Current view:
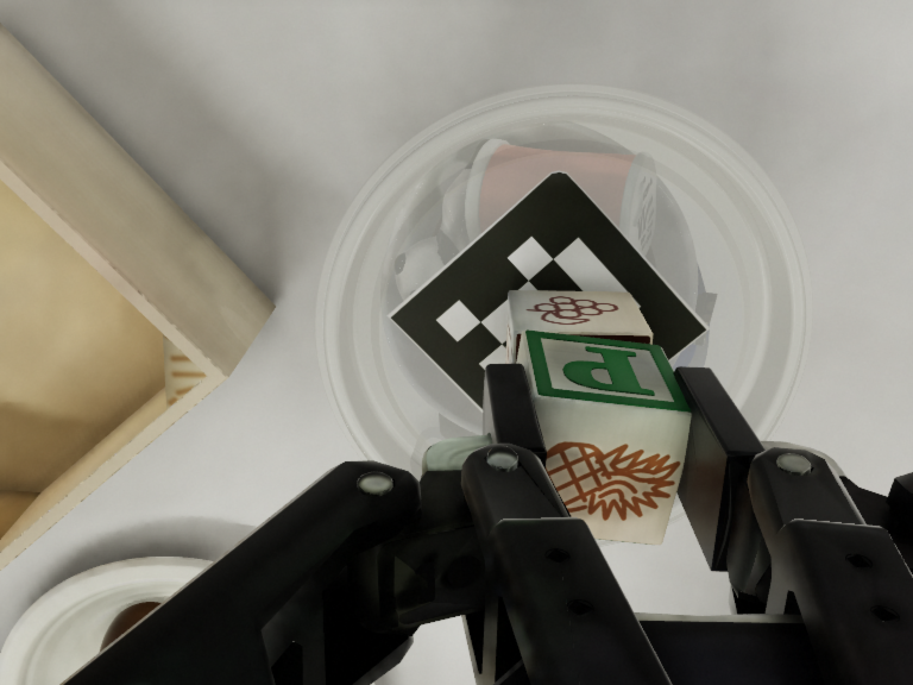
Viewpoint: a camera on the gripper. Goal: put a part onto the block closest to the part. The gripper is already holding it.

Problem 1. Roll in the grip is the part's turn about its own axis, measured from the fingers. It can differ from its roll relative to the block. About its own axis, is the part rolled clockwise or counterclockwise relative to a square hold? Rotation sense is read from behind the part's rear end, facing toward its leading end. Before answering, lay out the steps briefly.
Across its leading end, its midline runs from [510, 390] to [646, 406]
Square in the fingers, that would run from [510, 397] to [648, 399]
So it's rolled about 6° clockwise
So: Clockwise

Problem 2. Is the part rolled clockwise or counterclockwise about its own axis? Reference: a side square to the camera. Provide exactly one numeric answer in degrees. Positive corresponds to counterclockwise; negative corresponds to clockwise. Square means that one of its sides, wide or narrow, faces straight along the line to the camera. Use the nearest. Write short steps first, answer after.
Across its leading end, its midline runs from [510, 390] to [646, 406]
Square to the camera, that would run from [512, 417] to [646, 379]
So it's rolled about 25° clockwise
So: -25

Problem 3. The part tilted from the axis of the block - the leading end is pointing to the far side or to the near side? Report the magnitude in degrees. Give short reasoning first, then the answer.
Leading end at [579, 398]
20 mm back along its center line: [593, 447]
If it were straight, that would be at [591, 442]
The difference has a component of 6.2 px to the far side
At about 4.63 px/mm, that's 6.2 / 4.63 = 1.3 mm
Its rear end leans asin(1.3 / 20) = 4° that way, so its leading end points to the near side
So: 4 degrees to the near side

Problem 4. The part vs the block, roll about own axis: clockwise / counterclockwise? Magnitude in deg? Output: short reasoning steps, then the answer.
Across its leading end, its midline runs from [510, 390] to [646, 406]
Matched to the block, that would run from [510, 398] to [648, 399]
So it's rolled about 7° clockwise
So: 7 degrees clockwise

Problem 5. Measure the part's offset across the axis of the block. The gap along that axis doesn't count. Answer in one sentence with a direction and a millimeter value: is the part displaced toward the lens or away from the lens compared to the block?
It is displaced 0.6 mm toward the lens.

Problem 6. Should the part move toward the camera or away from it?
away

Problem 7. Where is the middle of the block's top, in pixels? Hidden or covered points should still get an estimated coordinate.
[579, 396]

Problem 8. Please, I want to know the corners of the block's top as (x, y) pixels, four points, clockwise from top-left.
[512, 330], [655, 332], [642, 458], [508, 456]

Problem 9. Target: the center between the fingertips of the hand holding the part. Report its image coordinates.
[594, 409]

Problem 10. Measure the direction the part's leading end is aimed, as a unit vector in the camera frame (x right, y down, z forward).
[-0.01, -0.41, 0.91]

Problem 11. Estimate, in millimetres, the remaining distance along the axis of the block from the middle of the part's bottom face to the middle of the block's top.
2.3 mm

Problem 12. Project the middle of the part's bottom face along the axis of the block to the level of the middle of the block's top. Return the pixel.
[577, 394]

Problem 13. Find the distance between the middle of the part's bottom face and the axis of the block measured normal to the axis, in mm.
0.6
